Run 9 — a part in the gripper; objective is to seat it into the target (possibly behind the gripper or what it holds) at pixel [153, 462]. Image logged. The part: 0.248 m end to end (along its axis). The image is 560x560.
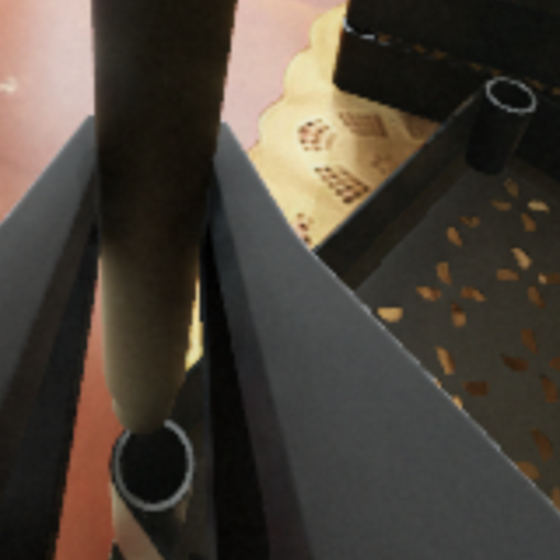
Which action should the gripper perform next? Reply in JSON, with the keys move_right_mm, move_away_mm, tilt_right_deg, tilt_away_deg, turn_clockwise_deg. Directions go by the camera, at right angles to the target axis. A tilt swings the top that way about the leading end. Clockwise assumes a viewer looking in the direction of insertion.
{"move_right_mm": 3.3, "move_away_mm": -9.3, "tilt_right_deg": 0, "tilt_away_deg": 5, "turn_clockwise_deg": 0}
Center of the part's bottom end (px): (143, 399)
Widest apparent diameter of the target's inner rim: 76 px
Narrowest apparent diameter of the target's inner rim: 65 px
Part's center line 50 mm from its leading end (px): (148, 290)
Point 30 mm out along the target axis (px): (159, 393)
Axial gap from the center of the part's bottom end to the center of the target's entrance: 0.63 cm
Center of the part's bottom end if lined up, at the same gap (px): (154, 449)
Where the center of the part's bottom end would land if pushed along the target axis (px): (142, 412)
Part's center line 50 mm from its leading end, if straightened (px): (151, 265)
